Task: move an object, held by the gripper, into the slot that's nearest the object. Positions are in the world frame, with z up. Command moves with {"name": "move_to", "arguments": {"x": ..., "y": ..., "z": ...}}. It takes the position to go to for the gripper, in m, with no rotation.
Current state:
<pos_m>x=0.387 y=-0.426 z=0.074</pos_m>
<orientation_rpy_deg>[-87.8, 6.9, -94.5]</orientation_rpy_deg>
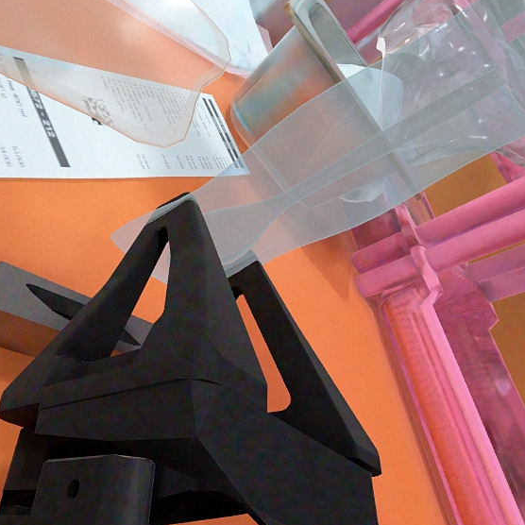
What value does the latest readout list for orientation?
[-87.8, 6.9, -94.5]

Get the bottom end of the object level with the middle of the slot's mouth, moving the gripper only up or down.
{"name": "move_to", "arguments": {"x": 0.387, "y": -0.426, "z": 0.052}}
